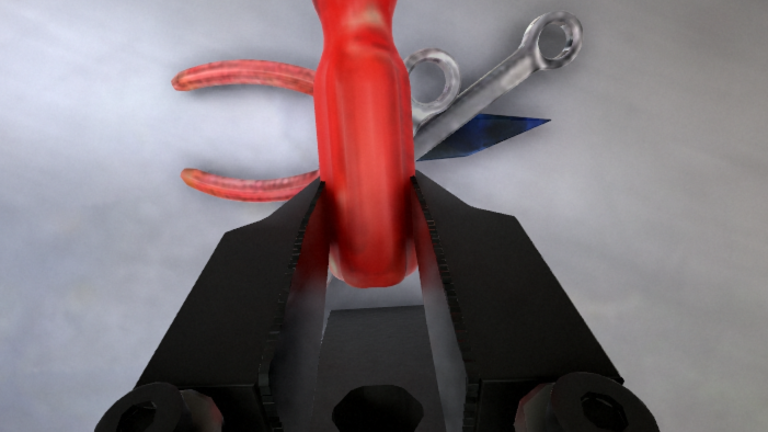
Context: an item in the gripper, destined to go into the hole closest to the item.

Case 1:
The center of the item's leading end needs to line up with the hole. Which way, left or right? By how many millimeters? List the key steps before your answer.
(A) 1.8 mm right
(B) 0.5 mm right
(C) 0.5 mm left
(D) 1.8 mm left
Leading end at (374, 280), hole at (377, 411)
Gap along the axis ≈ 33.4 mm
Pushed straight in, it lands at (385, 417)
Its miss has a component of 7.4 px right
Scale that way ≈ 4.16 px/mm
Offset = 7.4 / 4.16 = 1.8 mm
So: D
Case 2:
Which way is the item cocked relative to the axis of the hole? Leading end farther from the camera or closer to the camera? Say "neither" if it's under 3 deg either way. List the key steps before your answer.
If it were straight, the item would be seen about 72° from end-on
It's seen about 71° from end-on
Its rear end leans 72 - 71 = 1° closer to the camera, so its leading end points farther from the camera
So: neither
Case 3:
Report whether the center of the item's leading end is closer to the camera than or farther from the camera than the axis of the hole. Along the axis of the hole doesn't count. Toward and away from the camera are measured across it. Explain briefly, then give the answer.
Leading end at (374, 280), hole at (377, 411)
Gap along the axis ≈ 33.4 mm
Pushed straight in, it lands at (385, 417)
Its miss has a component of 5.7 px closer to the camera
Scale that way ≈ 2.86 px/mm
Offset = 5.7 / 2.86 = 2.0 mm
So: closer
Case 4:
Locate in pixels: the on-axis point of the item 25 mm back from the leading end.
(367, 171)
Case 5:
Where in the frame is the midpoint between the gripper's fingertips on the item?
(369, 180)
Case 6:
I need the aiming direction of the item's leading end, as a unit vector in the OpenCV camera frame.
[0.07, 0.99, 0.10]
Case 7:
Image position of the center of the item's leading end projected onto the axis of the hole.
(366, 278)
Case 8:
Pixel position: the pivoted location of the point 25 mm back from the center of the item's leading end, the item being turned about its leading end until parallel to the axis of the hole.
(366, 171)
